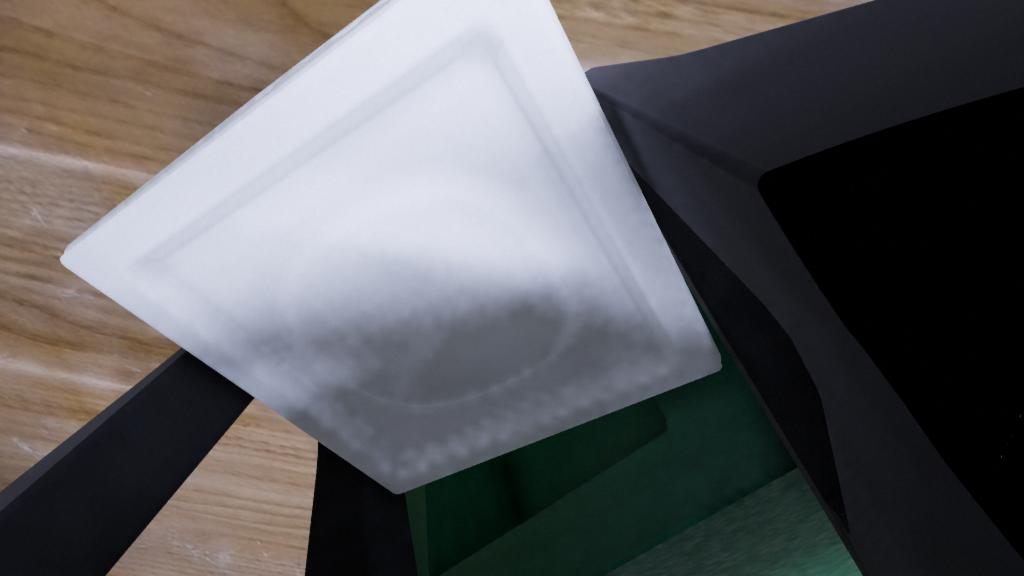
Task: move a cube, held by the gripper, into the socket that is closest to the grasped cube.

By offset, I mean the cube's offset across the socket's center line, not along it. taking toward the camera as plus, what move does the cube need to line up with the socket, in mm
-11.3 mm
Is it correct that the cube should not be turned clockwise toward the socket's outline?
Yes
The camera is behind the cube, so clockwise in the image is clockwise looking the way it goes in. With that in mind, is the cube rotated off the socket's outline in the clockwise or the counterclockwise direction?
It's rotated off in the clockwise direction.
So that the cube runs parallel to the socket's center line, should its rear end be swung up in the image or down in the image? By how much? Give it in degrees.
11 degrees down
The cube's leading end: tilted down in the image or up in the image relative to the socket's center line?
Down
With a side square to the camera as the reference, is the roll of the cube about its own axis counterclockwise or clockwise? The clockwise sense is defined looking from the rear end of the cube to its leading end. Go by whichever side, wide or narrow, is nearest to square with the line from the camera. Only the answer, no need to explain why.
Clockwise
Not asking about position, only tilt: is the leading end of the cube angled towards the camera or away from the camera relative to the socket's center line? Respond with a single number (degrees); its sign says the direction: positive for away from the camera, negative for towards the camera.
2
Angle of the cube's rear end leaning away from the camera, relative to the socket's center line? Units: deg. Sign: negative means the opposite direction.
-2
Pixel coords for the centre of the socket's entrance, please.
[510, 391]
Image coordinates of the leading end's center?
[531, 318]
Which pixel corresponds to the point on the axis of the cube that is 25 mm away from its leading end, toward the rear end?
[452, 216]
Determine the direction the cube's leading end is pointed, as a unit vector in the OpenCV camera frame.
[0.51, 0.67, 0.54]
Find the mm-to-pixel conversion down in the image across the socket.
4.7
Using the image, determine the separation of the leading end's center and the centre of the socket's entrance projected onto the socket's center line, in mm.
15.1
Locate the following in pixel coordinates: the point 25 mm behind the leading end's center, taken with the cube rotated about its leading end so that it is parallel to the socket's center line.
[430, 238]
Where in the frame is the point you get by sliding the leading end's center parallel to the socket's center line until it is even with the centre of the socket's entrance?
[579, 355]
